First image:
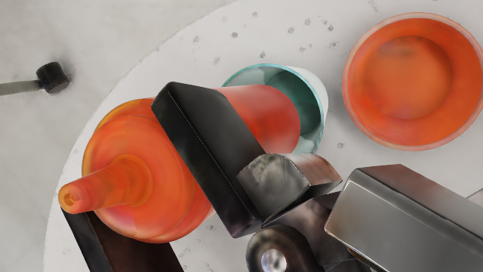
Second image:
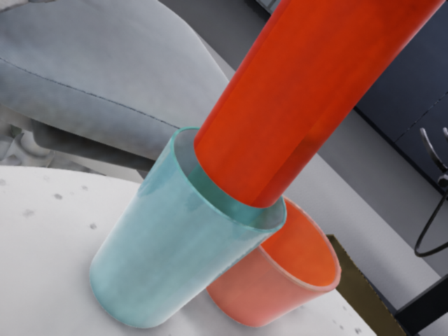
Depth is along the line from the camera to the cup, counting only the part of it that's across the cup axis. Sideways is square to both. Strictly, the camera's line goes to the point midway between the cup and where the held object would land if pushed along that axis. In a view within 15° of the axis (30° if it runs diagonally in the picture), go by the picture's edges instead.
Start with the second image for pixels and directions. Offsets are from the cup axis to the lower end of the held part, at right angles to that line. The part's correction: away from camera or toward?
Away from the camera.
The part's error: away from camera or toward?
Toward the camera.
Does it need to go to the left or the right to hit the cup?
right
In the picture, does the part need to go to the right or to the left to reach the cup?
It needs to go to the right.
